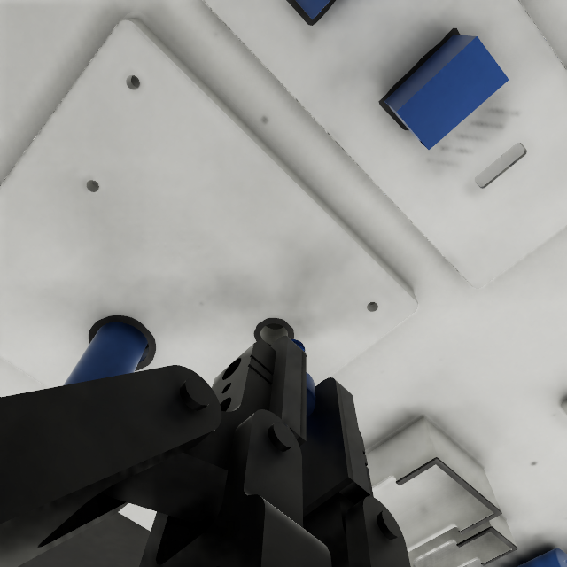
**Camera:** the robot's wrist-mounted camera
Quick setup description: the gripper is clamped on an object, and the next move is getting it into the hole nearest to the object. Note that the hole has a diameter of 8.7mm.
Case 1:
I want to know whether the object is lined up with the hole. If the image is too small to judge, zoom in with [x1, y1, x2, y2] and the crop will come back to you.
[260, 280, 380, 400]
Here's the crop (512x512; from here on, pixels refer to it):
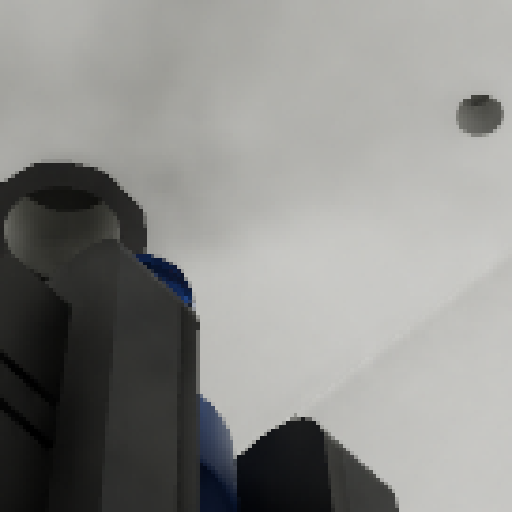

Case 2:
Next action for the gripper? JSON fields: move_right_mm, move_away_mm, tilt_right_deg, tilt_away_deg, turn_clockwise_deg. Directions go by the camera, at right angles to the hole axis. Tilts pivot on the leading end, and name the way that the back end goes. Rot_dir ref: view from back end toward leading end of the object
{"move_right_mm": -5.8, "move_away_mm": -0.2, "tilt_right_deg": 0, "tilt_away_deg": 7, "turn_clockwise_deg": 0}
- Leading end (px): [138, 298]
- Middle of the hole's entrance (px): [61, 236]
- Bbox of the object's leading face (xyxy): [83, 248, 193, 346]
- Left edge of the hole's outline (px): [2, 234]
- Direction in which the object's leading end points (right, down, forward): [0.02, -0.37, 0.93]
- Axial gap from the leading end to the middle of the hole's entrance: 6.9 mm
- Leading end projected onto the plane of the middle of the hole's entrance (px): [139, 242]
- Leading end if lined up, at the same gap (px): [57, 291]
